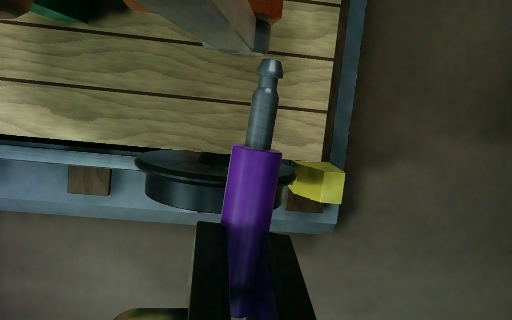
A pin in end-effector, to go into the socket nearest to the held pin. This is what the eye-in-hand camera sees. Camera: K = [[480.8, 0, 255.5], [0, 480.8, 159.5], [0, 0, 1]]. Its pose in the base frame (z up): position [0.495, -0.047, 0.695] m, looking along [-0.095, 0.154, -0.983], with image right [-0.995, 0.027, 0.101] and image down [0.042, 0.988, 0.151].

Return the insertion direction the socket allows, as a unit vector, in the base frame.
[-0.13, -0.99, 0.02]
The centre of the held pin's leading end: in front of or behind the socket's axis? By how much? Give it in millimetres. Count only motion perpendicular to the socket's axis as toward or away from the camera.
Can't tell exactly from this view: probably between 6.0 mm in front and 8.0 mm behind. I'd look again from closer, or from another side.
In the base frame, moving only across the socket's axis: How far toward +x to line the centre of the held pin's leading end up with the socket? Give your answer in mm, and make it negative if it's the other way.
8.0
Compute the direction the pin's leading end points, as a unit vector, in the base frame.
[-0.19, -0.98, -0.02]
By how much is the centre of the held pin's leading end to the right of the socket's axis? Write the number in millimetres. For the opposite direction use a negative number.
8.3
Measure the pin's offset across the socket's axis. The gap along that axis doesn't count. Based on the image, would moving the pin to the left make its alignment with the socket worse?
No
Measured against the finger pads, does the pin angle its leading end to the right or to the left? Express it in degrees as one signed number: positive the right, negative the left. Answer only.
0
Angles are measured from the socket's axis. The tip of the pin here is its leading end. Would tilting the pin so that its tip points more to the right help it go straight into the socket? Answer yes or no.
no
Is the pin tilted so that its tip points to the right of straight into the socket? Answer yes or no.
yes
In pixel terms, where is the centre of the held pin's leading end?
(271, 60)
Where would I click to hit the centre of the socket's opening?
(235, 51)
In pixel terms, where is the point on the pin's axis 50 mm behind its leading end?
(236, 276)
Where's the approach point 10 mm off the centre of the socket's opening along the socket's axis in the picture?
(230, 95)
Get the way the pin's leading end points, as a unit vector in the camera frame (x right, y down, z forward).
[0.16, -0.98, -0.11]
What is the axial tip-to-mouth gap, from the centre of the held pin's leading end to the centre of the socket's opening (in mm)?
1.2 mm
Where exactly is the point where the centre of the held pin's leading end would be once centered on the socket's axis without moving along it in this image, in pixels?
(234, 56)
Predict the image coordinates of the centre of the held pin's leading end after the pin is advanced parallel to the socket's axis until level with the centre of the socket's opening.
(272, 54)
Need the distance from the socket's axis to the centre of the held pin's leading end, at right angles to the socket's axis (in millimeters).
8.7 mm
